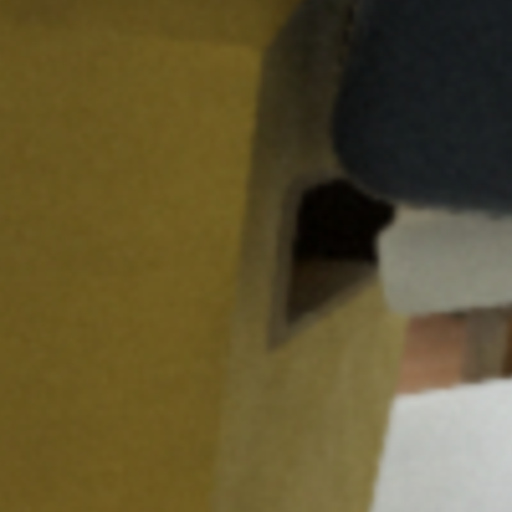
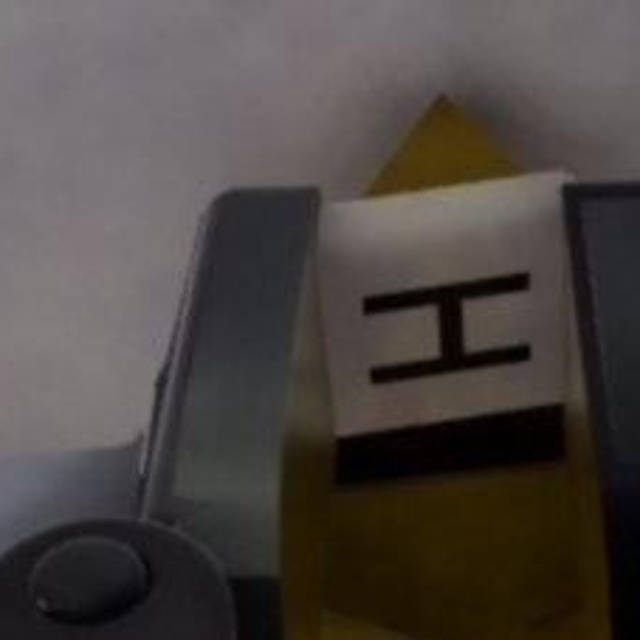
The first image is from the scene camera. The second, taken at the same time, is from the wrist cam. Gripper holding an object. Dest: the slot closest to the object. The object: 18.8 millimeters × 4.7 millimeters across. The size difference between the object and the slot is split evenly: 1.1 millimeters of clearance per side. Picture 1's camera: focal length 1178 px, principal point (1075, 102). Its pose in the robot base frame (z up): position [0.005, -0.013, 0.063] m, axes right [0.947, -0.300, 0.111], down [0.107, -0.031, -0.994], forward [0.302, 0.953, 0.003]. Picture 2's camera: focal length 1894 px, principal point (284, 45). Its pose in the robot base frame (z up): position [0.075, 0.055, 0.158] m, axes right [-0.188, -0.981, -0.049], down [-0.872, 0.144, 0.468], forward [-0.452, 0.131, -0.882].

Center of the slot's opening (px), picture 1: (351, 231)
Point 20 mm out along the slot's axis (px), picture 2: (413, 207)
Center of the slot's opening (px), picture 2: (457, 439)

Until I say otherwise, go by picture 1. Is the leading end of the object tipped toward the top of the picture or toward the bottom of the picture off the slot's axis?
Down

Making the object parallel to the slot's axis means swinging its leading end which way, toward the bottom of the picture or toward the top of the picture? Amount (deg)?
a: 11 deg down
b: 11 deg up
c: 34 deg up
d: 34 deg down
b
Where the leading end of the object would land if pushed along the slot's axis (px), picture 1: (351, 224)
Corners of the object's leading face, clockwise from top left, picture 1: (363, 235), (467, 157), (478, 226), (379, 322)
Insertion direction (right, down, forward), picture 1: [-0.95, -0.11, -0.30]
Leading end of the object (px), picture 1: (429, 229)

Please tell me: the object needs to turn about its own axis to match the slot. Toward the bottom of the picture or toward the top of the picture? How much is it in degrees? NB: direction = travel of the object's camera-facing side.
Up, 8 deg

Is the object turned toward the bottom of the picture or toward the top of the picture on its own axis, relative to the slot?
Down

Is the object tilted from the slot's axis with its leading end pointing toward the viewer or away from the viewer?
Away

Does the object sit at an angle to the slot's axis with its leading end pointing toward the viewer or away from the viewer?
Away
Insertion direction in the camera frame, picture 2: [0.19, 0.87, 0.45]
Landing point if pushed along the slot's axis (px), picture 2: (459, 443)
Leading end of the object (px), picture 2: (451, 398)
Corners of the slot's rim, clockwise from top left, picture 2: (314, 425), (599, 391), (608, 454), (311, 488)
